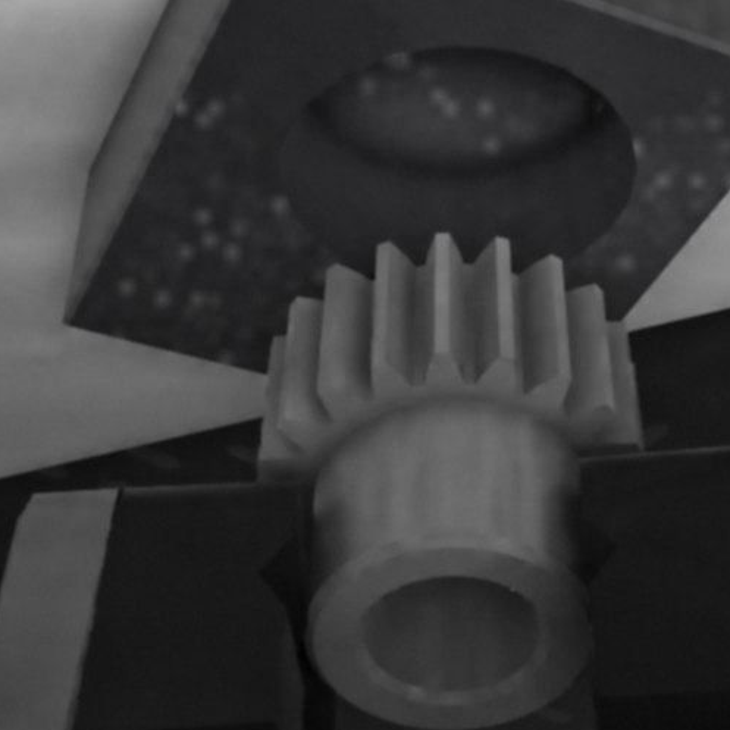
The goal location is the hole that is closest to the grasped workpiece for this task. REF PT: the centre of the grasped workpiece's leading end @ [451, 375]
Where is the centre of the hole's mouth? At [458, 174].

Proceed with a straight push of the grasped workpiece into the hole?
Not yet. Swing the grasped workpiece's tail end 11 deg further from the camera, pivoting on its leading end. Then guide it straight in.
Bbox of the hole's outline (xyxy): [280, 46, 635, 286]
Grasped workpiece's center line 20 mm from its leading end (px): [452, 634]
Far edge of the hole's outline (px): [459, 286]
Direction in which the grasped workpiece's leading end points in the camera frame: [-0.04, -0.57, 0.82]
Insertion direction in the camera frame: [-0.04, -0.72, 0.70]
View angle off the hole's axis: 48 deg
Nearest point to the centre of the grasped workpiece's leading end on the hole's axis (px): [461, 374]
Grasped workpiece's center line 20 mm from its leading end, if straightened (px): [453, 675]
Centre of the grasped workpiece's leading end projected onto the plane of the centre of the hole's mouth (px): [450, 175]
